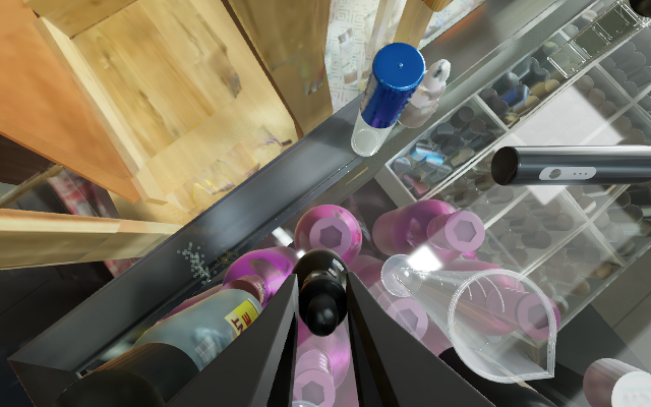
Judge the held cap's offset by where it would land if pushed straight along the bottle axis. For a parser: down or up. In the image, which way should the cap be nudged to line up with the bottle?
up

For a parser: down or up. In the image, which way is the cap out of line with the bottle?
down

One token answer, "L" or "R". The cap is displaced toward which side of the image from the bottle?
R

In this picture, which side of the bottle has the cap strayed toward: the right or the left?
It has strayed toward the right.

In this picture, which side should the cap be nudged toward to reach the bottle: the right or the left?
It should be nudged toward the left.
